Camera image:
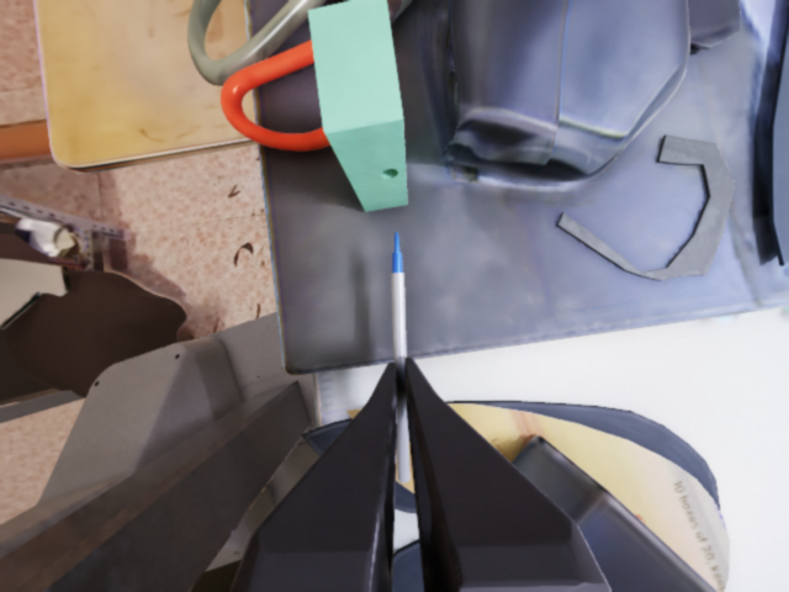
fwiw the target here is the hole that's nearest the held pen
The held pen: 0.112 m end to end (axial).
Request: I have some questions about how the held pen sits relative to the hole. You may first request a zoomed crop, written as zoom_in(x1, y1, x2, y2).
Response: zoom_in(310, 140, 480, 310)
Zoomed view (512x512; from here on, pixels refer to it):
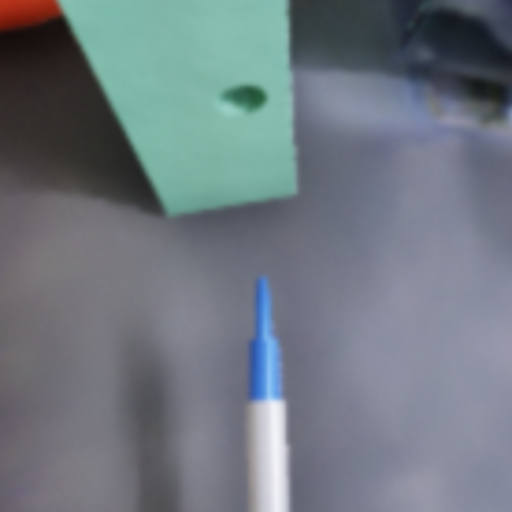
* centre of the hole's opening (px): (240, 101)
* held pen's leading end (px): (261, 277)
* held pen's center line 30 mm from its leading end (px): (268, 483)
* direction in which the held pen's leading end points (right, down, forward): [-0.03, -1.00, -0.04]
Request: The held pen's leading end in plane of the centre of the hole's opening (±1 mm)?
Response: no
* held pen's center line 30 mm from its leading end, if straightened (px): (290, 482)
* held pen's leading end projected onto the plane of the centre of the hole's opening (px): (242, 134)
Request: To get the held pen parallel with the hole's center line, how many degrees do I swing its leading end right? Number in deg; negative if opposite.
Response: -6
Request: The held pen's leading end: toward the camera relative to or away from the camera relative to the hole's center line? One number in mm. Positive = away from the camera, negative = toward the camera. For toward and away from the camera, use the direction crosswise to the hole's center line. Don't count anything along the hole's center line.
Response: 9.1
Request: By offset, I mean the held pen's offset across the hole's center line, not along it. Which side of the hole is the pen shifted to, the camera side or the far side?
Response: The far side, 9.1 mm.
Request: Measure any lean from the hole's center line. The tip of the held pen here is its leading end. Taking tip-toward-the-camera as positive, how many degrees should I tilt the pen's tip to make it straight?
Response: -4 degrees
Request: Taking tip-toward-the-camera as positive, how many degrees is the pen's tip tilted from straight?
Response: 4 degrees
